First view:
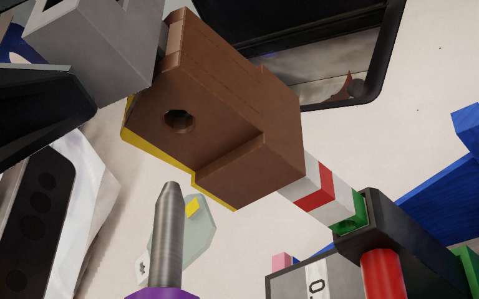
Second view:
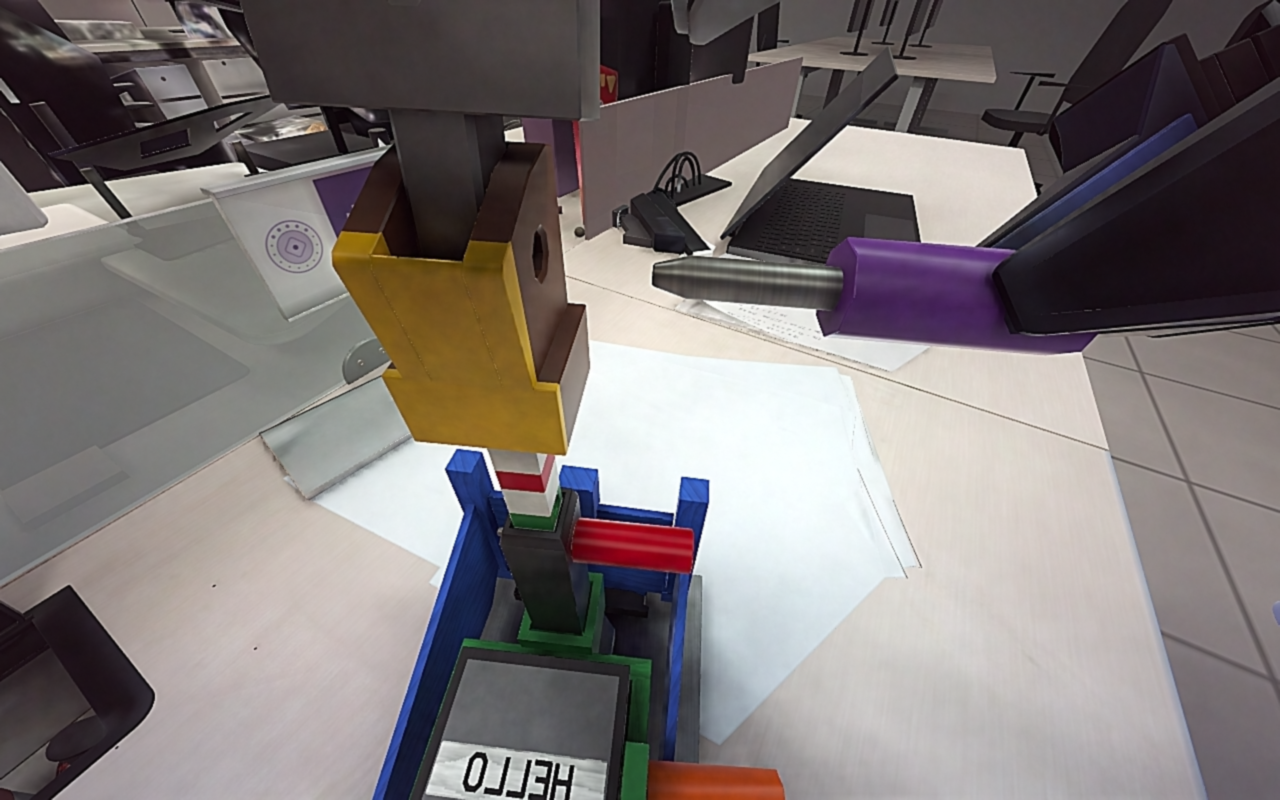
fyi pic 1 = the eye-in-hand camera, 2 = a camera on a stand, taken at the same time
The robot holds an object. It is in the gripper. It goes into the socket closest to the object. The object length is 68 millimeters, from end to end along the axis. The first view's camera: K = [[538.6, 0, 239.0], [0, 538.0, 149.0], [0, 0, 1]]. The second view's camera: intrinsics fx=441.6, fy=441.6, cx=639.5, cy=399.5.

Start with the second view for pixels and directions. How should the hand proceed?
Move the object 2 mm toward the top of the picture and 1 mm further from the camera. Then push it straight in.
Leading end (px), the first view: (172, 184)
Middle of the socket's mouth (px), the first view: (178, 121)
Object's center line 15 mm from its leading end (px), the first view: (168, 239)
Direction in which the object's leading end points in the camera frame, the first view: [-0.02, -0.76, 0.65]
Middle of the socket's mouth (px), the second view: (540, 254)
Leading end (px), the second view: (652, 274)
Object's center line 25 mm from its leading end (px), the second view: (803, 286)
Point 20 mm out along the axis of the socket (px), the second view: (658, 263)
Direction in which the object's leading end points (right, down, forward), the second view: [-1.00, -0.09, 0.02]
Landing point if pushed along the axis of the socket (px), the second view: (539, 266)
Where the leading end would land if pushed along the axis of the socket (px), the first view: (178, 126)

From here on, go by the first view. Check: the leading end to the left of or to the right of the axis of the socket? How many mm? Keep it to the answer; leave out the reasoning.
0 mm
